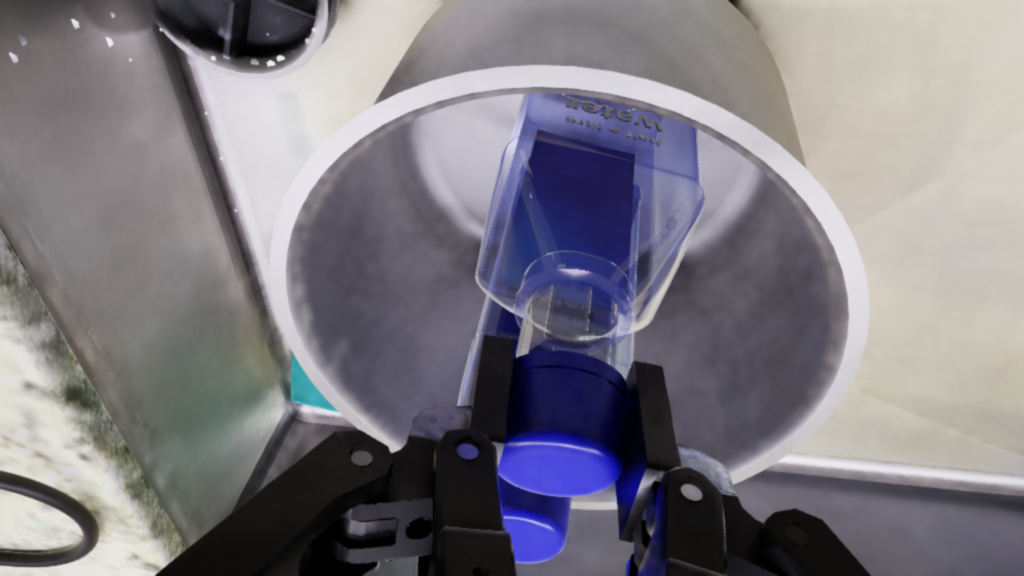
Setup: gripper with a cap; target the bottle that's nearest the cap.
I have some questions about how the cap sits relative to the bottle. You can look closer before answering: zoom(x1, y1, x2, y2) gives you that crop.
zoom(430, 270, 670, 510)
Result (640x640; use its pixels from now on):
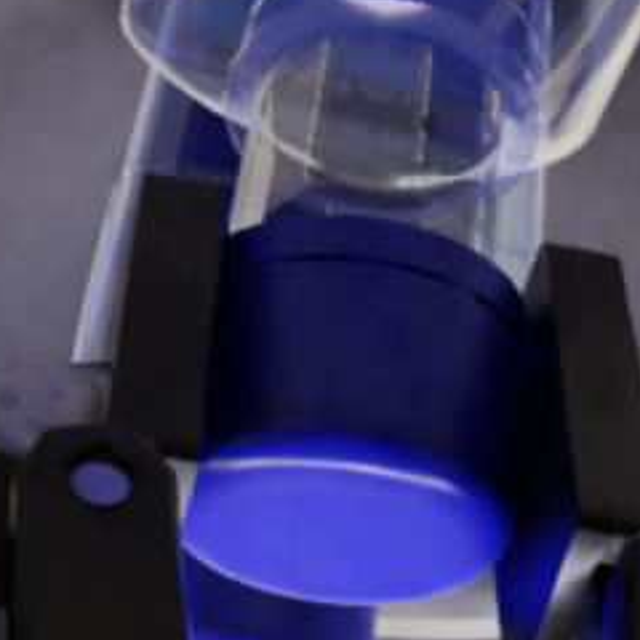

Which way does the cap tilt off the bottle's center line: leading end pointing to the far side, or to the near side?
near side

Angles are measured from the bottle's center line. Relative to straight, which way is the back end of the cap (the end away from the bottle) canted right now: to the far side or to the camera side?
Far side

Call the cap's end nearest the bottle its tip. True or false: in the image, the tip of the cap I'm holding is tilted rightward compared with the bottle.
False

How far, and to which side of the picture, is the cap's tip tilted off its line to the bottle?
2.1° to the left

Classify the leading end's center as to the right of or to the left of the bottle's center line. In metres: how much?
0.000 m
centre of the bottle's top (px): [359, 271]
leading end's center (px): [353, 312]
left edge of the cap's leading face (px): [181, 292]
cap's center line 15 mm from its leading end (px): [339, 460]
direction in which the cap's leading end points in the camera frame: [0.12, -0.77, 0.62]
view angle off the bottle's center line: 47.3°
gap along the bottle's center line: 0.005 m
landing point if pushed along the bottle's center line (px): [358, 270]
